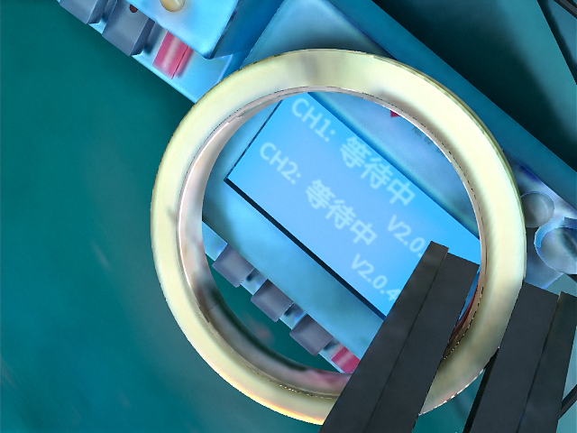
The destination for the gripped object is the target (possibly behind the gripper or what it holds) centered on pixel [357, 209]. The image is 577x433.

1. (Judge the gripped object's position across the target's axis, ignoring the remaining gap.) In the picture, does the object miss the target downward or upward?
It misses downward in the picture.

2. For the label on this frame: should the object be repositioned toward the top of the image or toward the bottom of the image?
Top
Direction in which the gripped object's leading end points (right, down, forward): [0.34, -0.22, 0.91]

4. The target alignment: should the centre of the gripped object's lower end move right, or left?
Right

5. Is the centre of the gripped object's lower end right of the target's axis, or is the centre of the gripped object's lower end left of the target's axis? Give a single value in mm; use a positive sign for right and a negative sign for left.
-3
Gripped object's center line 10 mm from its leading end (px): (319, 248)

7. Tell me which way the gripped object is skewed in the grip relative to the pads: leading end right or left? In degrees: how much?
Left, 4°
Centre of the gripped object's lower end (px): (331, 238)

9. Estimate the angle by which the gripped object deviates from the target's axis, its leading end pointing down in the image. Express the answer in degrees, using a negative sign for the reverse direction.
7
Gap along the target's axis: 14 mm
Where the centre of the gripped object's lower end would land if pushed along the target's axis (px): (345, 219)
